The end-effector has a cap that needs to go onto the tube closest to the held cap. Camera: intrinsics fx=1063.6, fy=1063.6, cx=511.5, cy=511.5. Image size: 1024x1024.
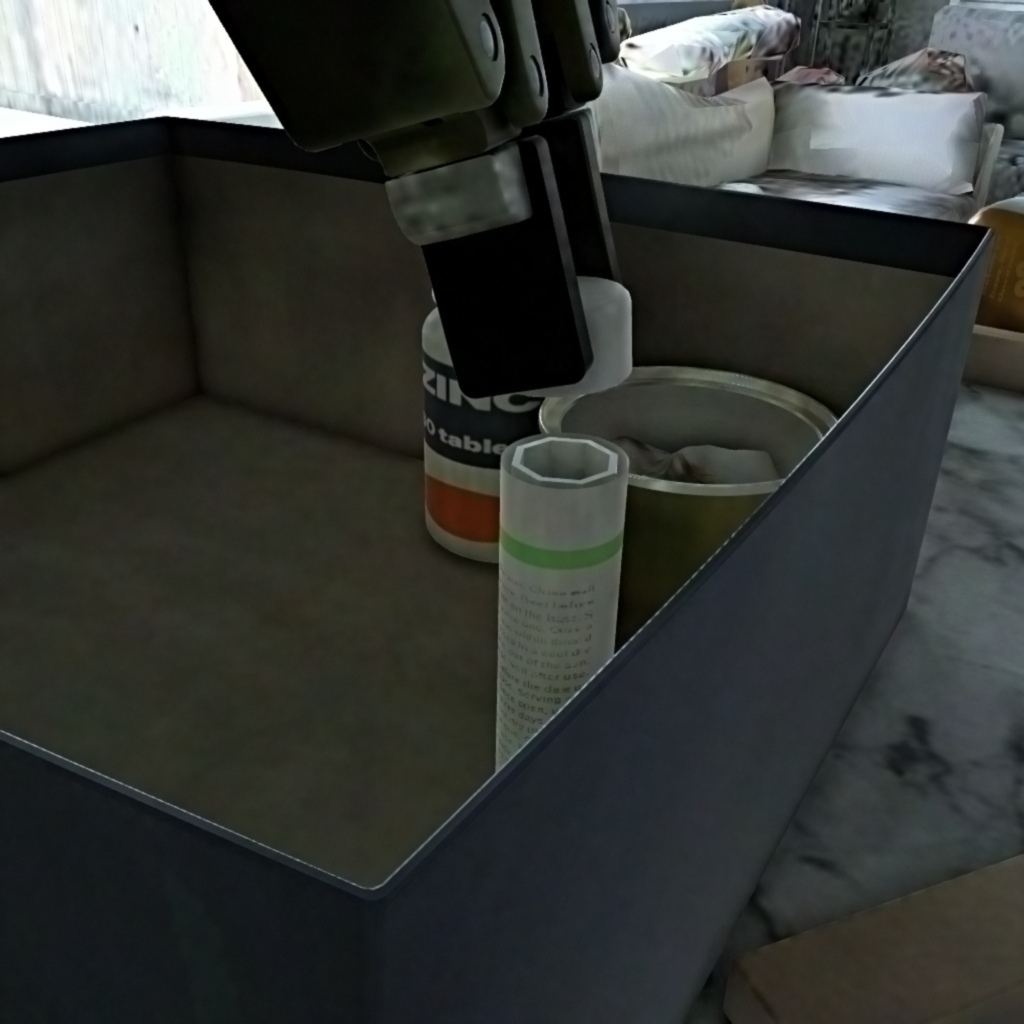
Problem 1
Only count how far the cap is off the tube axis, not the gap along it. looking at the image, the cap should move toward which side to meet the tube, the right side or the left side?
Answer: the right side

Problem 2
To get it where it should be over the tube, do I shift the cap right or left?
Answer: right

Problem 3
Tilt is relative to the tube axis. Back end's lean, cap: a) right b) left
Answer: b

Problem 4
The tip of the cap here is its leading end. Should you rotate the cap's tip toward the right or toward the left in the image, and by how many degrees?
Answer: Toward the left, 5.0°

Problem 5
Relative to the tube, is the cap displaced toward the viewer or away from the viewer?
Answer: Away from the viewer
